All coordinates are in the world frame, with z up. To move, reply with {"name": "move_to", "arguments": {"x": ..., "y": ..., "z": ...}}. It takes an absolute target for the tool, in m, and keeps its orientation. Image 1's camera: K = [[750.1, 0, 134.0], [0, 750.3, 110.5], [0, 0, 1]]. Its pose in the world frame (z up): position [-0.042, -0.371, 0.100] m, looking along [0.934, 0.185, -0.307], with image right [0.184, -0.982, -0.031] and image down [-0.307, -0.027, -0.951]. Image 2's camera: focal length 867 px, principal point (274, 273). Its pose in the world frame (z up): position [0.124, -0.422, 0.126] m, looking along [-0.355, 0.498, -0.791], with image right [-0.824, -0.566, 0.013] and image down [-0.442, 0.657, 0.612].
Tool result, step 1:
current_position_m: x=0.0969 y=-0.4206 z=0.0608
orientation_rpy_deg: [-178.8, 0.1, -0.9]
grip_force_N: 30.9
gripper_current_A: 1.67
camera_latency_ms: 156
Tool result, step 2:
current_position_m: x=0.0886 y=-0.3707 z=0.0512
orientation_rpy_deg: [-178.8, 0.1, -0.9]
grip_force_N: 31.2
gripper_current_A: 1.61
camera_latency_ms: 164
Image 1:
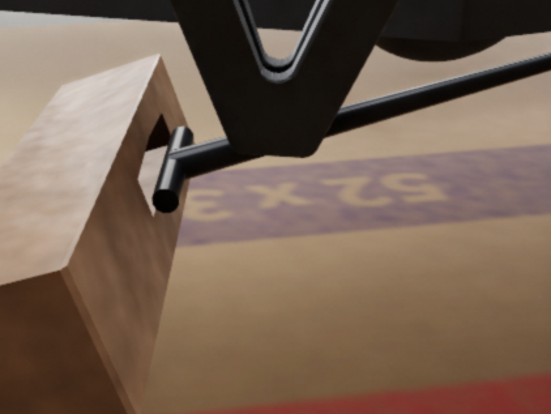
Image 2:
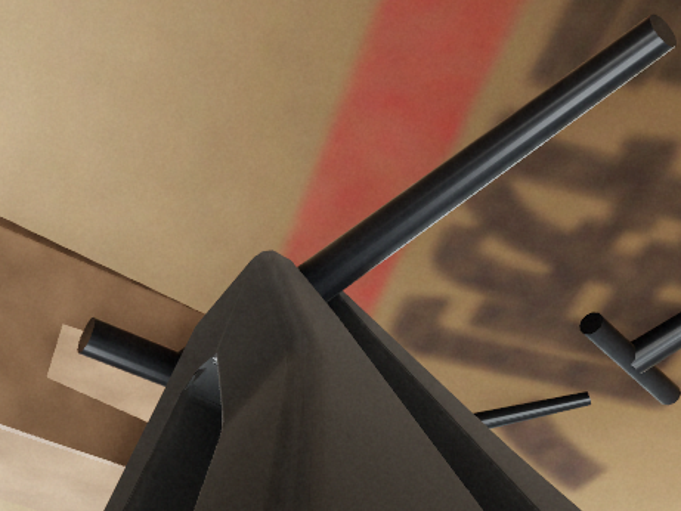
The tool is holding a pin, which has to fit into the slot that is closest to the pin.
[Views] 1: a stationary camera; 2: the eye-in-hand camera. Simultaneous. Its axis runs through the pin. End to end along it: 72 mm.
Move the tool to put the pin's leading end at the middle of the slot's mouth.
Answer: {"name": "move_to", "arguments": {"x": 0.0892, "y": -0.3697, "z": 0.0529}}
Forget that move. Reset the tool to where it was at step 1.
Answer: {"name": "move_to", "arguments": {"x": 0.0969, "y": -0.4206, "z": 0.0608}}
